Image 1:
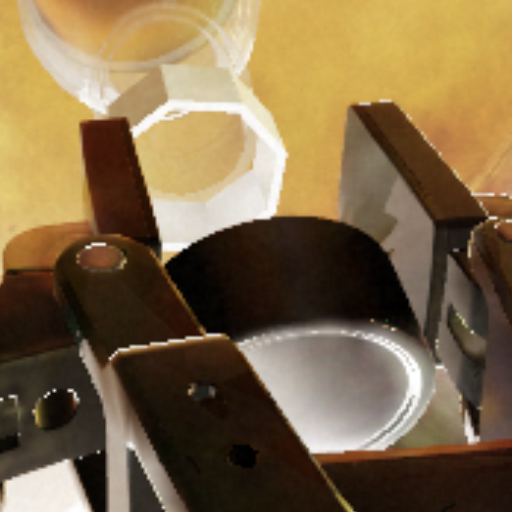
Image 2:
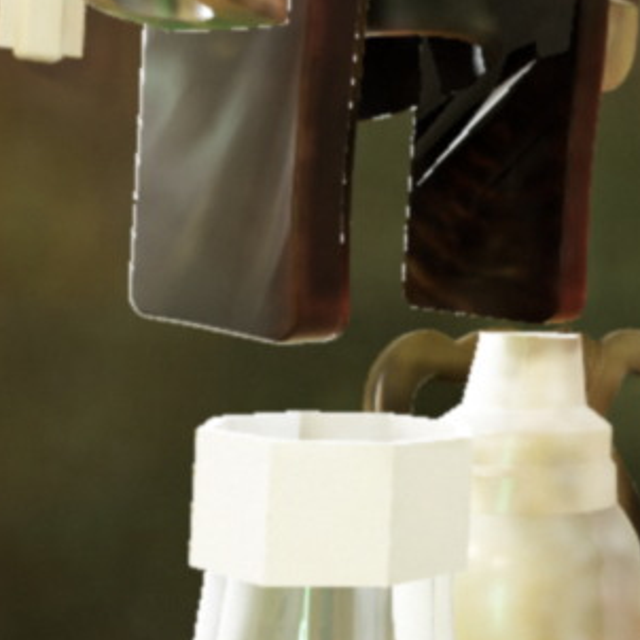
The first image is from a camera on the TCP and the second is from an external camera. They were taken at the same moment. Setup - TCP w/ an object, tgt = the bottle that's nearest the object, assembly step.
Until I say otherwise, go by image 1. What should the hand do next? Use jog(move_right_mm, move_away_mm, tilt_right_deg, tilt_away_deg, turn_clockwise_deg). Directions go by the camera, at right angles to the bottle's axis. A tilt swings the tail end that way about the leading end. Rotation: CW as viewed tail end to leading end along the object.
jog(-4.7, 0.4, 1, -15, 0)
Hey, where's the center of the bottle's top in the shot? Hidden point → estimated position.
(195, 178)
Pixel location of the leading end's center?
(264, 301)
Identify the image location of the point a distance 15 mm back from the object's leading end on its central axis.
(290, 396)
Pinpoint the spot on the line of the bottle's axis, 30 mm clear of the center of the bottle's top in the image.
(224, 287)
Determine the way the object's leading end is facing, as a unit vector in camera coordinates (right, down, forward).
[-0.08, -0.66, 0.74]
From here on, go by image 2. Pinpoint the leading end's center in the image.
(340, 87)
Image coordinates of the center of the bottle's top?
(340, 426)
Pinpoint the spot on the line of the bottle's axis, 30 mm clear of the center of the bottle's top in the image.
(354, 147)
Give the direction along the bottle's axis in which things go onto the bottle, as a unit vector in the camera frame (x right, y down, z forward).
[-0.04, 1.00, -0.05]
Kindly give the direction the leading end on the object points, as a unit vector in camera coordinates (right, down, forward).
[0.20, 0.97, -0.13]
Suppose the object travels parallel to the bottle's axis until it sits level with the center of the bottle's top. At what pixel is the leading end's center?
(323, 430)
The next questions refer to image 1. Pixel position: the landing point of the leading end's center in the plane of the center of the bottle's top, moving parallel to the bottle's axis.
(223, 169)
